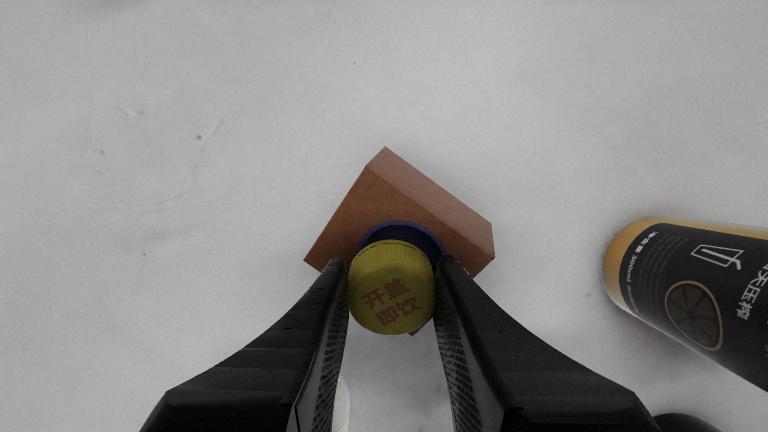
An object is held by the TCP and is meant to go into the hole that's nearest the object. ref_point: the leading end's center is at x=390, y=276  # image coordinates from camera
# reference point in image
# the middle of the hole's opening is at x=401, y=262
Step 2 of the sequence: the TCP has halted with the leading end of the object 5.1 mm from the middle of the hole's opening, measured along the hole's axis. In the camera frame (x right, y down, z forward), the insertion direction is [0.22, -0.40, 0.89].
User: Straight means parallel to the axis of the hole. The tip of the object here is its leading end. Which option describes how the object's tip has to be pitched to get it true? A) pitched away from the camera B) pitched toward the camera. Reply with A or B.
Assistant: B
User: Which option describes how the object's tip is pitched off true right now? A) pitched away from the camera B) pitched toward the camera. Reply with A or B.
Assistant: A
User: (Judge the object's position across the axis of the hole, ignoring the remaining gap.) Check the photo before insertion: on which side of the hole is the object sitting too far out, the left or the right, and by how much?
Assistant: The left, 2.1 mm
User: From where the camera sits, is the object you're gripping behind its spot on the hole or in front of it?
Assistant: Behind
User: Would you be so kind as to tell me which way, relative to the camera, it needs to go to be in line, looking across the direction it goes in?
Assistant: Toward the camera
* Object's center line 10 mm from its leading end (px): x=391, y=292
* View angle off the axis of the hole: 33°
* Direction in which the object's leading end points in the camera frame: [0.00, -0.40, 0.92]
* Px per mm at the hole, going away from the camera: 2.2
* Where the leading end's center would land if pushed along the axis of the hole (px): x=393, y=268
